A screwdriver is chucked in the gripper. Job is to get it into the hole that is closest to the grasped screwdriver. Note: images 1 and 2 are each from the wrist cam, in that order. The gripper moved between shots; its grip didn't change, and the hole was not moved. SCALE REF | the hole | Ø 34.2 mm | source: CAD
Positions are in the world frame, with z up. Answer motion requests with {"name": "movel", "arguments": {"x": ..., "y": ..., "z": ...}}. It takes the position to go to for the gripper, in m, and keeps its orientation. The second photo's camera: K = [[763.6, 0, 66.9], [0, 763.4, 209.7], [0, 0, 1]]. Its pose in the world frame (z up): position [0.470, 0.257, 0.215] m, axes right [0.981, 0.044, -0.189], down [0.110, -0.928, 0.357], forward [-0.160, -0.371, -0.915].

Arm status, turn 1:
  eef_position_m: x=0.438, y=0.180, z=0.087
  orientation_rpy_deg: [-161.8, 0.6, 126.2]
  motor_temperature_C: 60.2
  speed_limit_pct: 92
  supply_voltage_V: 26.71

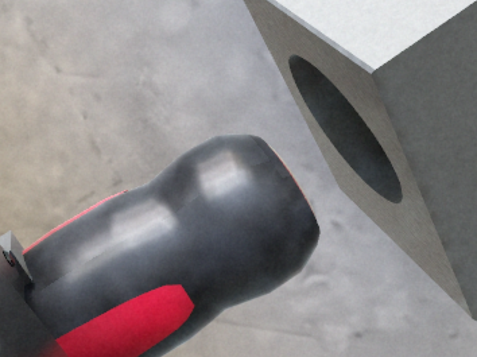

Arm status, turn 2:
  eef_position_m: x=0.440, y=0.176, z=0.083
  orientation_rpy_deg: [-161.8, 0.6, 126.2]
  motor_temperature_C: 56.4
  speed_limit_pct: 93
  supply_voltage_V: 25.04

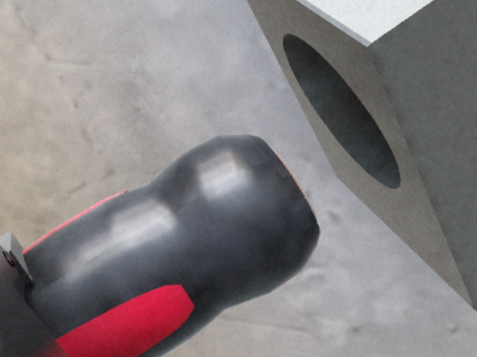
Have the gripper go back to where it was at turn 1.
{"name": "movel", "arguments": {"x": 0.438, "y": 0.180, "z": 0.087}}
